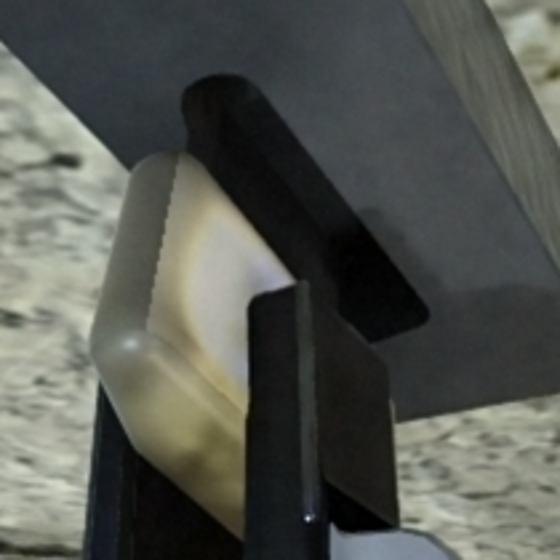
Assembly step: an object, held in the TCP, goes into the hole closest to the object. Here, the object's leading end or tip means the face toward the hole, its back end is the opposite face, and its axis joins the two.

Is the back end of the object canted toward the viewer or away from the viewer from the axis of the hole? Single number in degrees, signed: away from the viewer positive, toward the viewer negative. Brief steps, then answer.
If it were straight, the object would be seen about 56° from end-on
It's seen about 49° from end-on
Its back end leans 56 - 49 = 7° toward the viewer, so its leading end points away from the viewer
Answer: -7
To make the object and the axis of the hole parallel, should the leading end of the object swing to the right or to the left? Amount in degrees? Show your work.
Leading end at (259, 302)
20 mm back along its center line: (248, 441)
If it were straight, that would be at (242, 451)
The difference has a component of 5.3 px to the right
At about 9.06 px/mm, that's 5.3 / 9.06 = 0.6 mm
Its back end leans asin(0.6 / 20) = 2° that way, so its leading end points to the left
Answer: Right, 2°
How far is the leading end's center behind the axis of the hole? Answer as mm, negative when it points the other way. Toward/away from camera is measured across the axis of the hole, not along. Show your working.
Leading end at (259, 302), hole at (300, 231)
Gap along the axis ≈ 11.6 mm
Pushed straight in, it lands at (268, 229)
Its miss has a component of 2.3 px away from the viewer
Scale that way ≈ 4.72 px/mm
Offset = 2.3 / 4.72 = 0.5 mm
Answer: 0.5
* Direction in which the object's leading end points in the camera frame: [0.04, -0.69, 0.72]
